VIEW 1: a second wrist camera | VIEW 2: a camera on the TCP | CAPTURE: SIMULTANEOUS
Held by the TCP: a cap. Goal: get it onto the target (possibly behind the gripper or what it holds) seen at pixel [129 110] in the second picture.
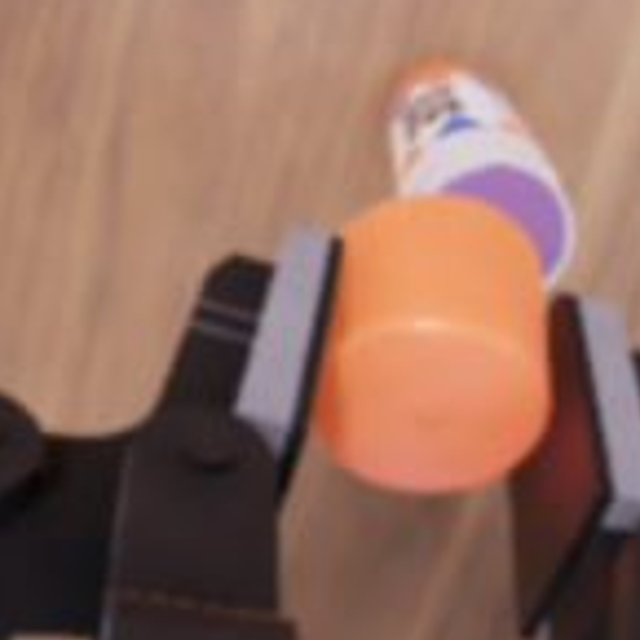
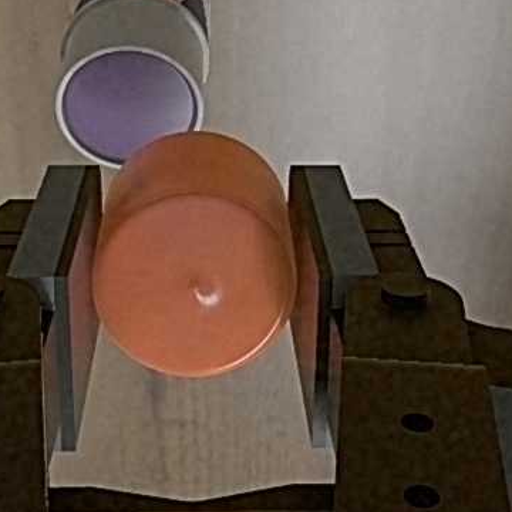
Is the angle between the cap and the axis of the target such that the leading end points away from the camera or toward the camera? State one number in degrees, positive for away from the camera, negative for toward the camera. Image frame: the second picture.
17
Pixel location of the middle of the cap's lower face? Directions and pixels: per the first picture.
[433, 282]
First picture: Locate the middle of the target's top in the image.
[493, 237]
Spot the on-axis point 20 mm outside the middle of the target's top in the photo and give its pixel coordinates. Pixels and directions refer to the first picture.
[510, 280]
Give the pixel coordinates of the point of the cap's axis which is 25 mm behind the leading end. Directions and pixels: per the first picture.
[427, 416]
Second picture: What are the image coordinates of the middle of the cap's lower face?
[196, 218]
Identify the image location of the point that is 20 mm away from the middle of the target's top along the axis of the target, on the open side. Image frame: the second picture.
[121, 179]
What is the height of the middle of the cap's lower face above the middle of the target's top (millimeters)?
29.5 mm
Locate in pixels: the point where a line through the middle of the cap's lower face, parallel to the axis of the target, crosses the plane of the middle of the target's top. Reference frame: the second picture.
[198, 112]
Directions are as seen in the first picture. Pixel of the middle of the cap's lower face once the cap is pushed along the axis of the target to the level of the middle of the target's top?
[420, 217]
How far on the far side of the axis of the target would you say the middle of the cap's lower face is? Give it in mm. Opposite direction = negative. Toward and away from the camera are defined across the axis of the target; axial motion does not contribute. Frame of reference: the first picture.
-6.3
